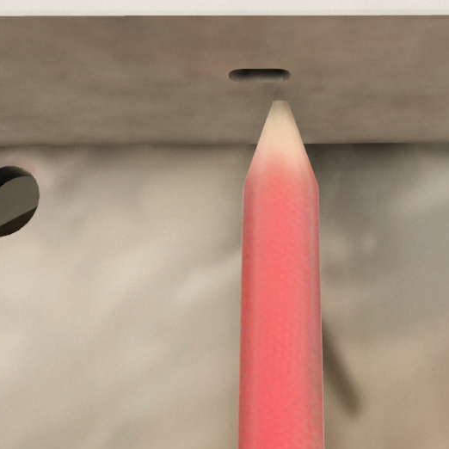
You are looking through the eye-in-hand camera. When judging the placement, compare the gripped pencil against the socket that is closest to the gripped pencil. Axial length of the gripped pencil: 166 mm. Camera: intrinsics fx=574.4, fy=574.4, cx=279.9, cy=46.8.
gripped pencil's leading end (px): (280, 101)
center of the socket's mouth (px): (259, 75)
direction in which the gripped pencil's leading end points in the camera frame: [0.00, -0.94, 0.33]
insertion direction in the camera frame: [-0.02, -0.90, 0.44]
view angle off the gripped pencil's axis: 76°
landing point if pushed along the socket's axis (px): (280, 85)
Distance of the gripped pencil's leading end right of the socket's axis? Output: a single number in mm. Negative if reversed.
3.6
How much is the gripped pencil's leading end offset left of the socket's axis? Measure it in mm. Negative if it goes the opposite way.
-3.6
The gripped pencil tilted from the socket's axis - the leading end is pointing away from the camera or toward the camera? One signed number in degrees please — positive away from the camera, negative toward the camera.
-7
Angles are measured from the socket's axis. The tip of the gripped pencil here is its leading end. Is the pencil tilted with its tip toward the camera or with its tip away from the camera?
It's tilted 7° with its tip toward the camera.
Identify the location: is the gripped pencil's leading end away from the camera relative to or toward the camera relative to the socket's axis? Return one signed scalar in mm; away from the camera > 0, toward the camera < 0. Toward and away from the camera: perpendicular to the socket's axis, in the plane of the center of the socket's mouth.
4.6
